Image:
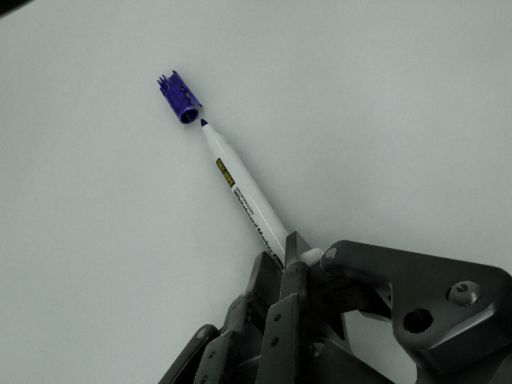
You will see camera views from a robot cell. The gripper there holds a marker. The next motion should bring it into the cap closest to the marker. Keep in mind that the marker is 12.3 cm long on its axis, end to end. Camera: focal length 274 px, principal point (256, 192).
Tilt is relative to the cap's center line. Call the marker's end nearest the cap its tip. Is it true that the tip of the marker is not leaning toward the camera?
No

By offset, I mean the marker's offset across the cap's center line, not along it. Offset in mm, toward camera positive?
6 mm

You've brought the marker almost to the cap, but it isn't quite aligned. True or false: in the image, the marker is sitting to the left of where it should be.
False

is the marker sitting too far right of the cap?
yes
